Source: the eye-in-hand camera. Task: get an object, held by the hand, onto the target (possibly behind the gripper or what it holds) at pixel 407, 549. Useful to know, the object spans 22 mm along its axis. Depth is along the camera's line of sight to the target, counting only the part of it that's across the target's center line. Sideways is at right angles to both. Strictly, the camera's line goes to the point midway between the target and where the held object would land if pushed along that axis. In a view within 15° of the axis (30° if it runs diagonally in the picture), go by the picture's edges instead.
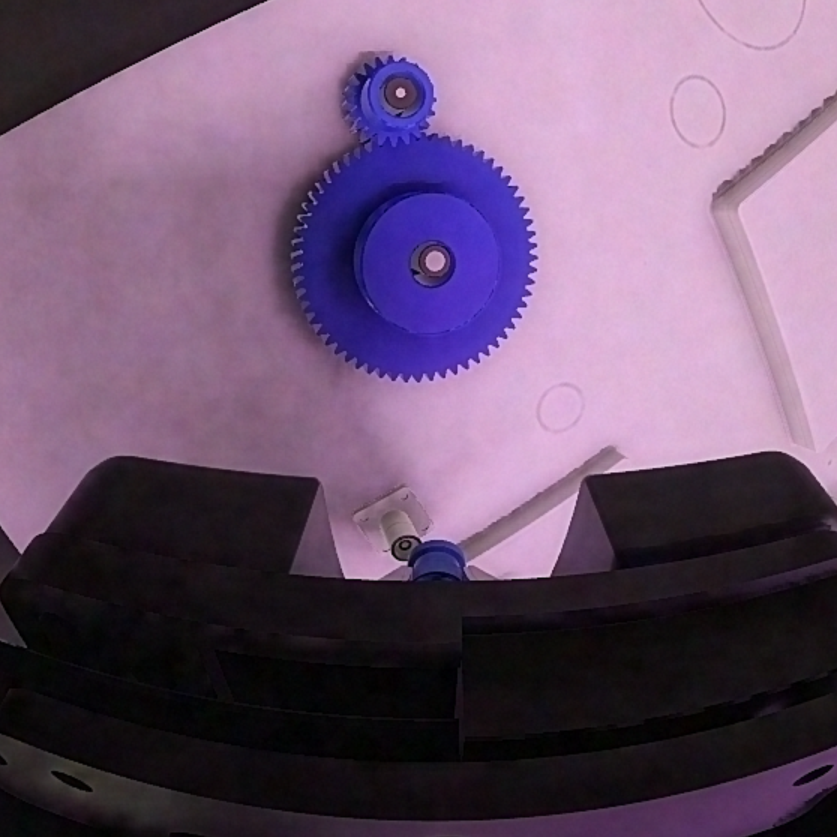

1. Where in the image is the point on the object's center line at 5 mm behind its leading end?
(436, 571)
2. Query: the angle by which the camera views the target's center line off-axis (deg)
34
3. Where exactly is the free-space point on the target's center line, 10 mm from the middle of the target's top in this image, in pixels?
(416, 568)
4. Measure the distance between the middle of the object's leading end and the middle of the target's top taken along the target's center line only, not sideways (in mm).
3
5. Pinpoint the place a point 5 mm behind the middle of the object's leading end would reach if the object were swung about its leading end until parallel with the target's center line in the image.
(442, 571)
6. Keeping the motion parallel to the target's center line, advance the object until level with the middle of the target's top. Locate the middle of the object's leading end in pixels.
(433, 555)
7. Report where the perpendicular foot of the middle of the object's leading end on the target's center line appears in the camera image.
(410, 555)
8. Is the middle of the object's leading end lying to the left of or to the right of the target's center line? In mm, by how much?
5 mm right
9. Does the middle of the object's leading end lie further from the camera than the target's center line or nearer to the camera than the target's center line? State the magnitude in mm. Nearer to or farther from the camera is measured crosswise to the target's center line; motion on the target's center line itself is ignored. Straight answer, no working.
5 mm further
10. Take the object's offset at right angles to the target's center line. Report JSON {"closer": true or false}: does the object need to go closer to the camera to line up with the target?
{"closer": true}
